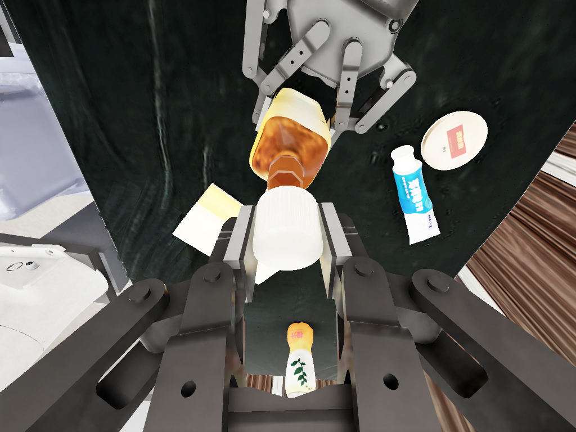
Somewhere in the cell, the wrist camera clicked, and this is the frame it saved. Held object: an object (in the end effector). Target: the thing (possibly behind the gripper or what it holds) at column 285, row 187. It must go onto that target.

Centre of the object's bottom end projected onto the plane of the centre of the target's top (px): (289, 179)
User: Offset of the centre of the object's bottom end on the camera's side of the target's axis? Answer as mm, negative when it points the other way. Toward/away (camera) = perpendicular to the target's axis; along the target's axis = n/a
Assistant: +6
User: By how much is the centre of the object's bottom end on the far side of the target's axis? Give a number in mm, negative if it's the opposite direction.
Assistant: -6
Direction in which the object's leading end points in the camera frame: [-0.02, -0.70, 0.71]
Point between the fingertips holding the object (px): (287, 228)
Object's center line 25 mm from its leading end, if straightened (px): (284, 244)
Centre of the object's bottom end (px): (287, 209)
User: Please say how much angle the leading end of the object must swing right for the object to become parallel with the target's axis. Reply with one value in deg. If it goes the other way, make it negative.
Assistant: +4
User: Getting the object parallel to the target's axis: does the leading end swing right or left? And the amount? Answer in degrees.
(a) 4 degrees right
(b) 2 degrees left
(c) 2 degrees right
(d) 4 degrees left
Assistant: a
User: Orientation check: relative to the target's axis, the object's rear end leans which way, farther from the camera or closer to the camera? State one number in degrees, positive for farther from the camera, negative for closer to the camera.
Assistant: +9
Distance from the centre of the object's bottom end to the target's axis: 6 mm
